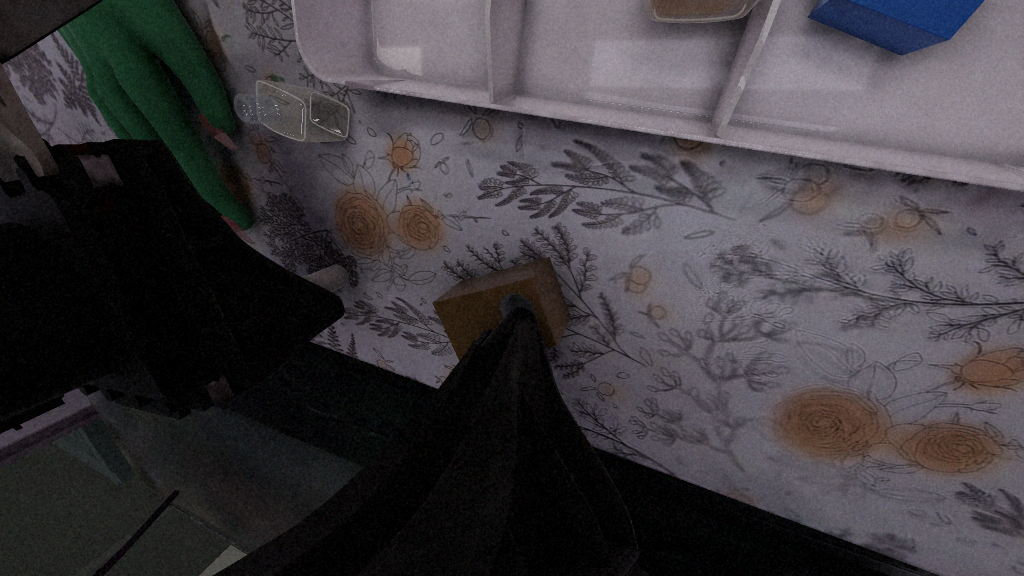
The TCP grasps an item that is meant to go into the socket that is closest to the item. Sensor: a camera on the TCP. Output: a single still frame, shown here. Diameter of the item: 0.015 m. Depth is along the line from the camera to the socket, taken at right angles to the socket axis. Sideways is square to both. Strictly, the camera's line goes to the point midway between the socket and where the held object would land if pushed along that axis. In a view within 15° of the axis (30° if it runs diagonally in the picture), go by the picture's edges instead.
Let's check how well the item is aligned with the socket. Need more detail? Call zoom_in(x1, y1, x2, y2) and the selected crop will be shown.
zoom_in(470, 280, 600, 410)
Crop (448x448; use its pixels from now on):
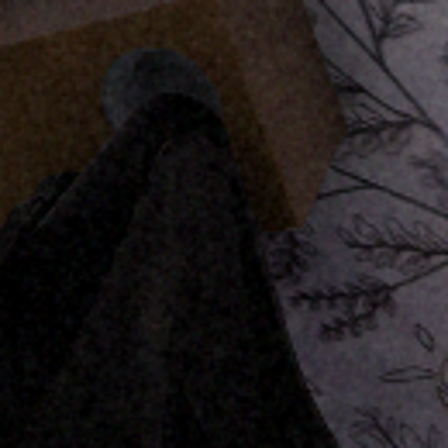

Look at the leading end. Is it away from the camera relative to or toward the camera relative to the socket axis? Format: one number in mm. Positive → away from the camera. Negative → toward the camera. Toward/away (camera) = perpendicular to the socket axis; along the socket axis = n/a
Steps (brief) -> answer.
Leading end at (176, 145), socket at (160, 105)
Gap along the axis ≈ 0.9 mm
Pushed straight in, it lands at (179, 142)
Its miss has a component of 18.2 px away from the camera
Scale that way ≈ 6.25 px/mm
Offset = 18.2 / 6.25 = 2.9 mm
=> 2.9

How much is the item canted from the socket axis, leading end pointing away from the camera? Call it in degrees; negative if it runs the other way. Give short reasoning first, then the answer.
If it were straight, the item would be seen about 35° from end-on
It's seen about 29° from end-on
Its rear end leans 35 - 29 = 6° toward the camera, so its leading end points away from the camera
=> 6
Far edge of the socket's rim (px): (132, 145)
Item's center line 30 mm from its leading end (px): (102, 255)
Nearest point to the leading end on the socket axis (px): (158, 108)
